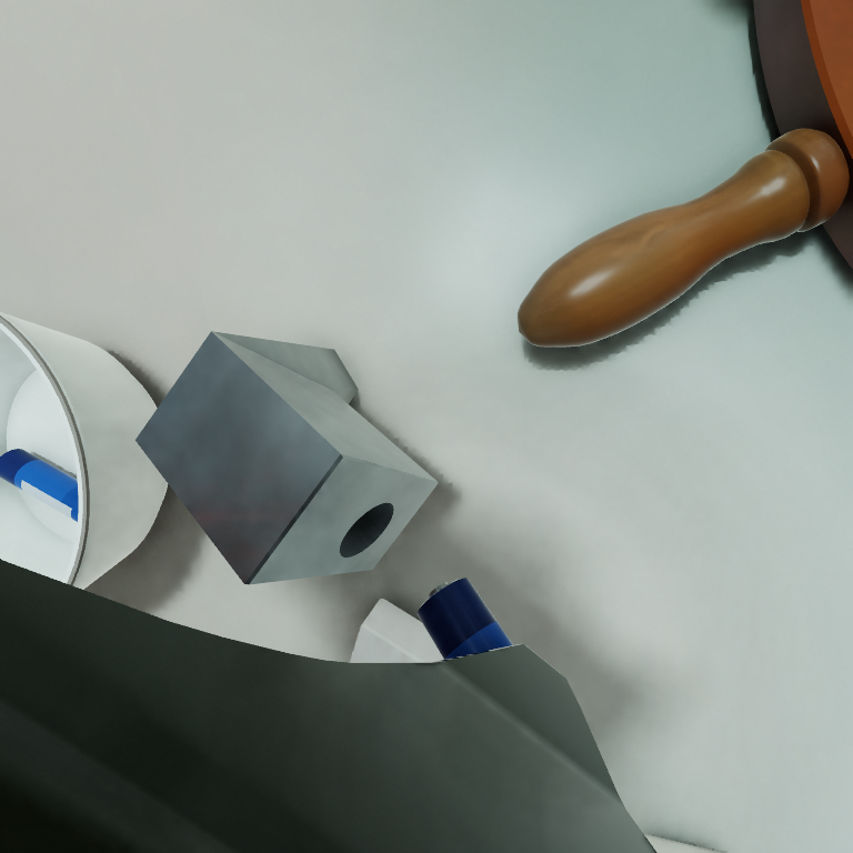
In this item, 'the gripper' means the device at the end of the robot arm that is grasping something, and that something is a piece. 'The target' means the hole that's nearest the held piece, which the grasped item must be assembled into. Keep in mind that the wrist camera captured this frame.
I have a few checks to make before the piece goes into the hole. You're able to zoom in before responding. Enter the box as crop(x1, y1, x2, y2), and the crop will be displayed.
crop(350, 450, 570, 670)
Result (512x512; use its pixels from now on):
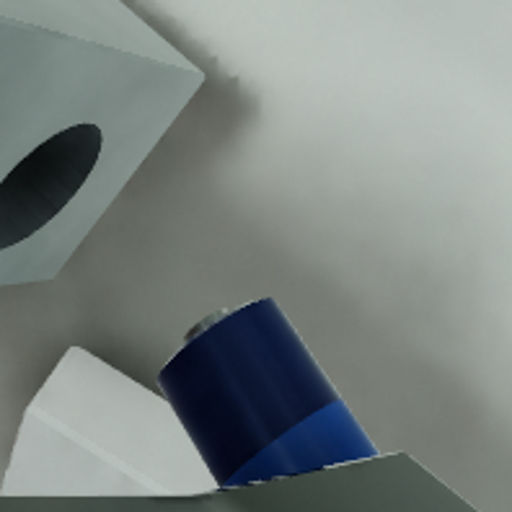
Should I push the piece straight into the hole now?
No. Swing the piece's rear end 12 degrees right, pivoting on its leading end. Shift the piece 2.1 mm left. Then guide it straight in.
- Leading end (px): [205, 324]
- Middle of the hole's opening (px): [41, 187]
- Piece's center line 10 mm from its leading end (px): [262, 413]
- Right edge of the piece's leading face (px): [254, 289]
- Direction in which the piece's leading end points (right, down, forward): [-0.54, -0.70, 0.47]
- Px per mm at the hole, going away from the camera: 3.5
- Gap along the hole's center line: 23.1 mm
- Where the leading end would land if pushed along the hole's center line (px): [55, 173]
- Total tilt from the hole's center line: 12 degrees
